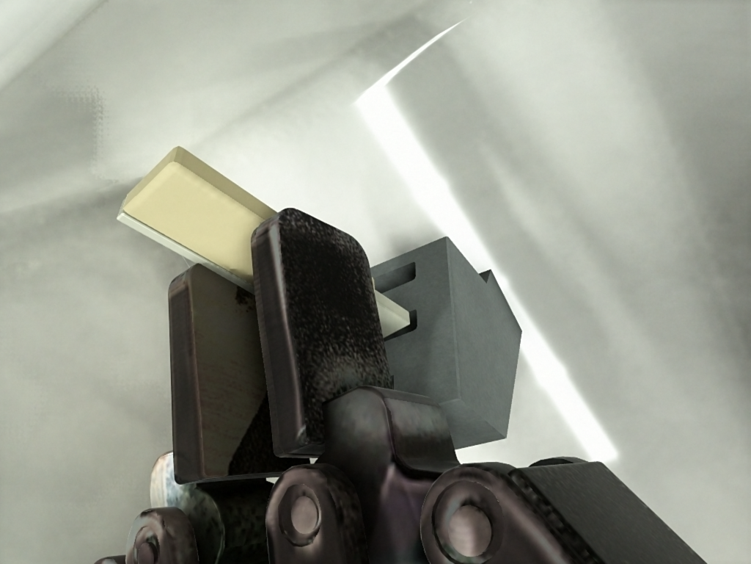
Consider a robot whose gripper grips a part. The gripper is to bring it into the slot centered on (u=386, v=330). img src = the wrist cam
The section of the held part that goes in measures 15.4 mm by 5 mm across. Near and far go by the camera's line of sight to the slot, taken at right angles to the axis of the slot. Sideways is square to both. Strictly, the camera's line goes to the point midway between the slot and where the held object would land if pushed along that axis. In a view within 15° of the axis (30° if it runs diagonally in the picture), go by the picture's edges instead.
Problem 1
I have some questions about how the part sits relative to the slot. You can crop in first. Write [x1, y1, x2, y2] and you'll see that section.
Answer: [140, 30, 590, 480]
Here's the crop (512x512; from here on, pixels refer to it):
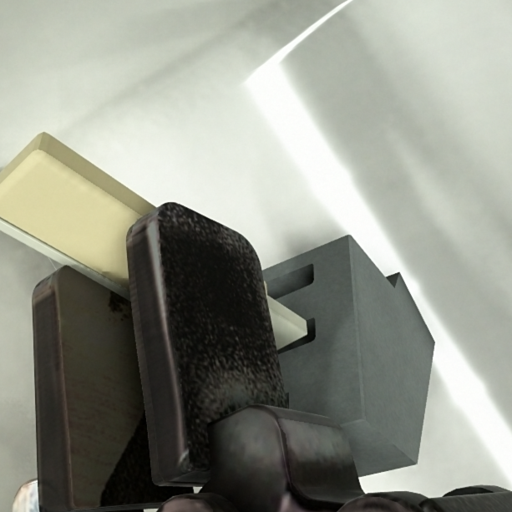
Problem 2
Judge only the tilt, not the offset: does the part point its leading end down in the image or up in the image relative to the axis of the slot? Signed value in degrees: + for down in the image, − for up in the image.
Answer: -7
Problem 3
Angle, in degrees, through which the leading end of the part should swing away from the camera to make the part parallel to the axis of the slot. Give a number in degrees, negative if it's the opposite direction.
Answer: 4
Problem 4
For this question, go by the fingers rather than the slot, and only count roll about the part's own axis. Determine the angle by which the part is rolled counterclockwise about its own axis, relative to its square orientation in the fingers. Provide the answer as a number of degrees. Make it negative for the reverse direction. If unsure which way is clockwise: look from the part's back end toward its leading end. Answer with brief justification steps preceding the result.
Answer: Across its leading end, its midline runs from [258, 353] to [307, 327]
Square in the fingers, that would run from [258, 352] to [307, 329]
So it's rolled about 3° counterclockwise
Final answer: 3
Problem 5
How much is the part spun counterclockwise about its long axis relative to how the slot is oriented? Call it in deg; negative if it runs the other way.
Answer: 3
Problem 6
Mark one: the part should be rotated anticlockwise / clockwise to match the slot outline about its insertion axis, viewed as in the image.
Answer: clockwise
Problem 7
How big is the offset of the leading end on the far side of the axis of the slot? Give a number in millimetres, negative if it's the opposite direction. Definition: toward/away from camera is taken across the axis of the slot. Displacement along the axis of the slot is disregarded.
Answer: -8.3
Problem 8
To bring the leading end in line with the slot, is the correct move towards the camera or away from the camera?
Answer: Away
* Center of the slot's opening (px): [280, 342]
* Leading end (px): [282, 341]
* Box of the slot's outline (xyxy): [246, 318, 315, 365]
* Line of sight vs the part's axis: 50°
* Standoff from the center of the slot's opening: 7.8 mm
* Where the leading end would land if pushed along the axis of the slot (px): [304, 360]
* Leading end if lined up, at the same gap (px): [258, 323]
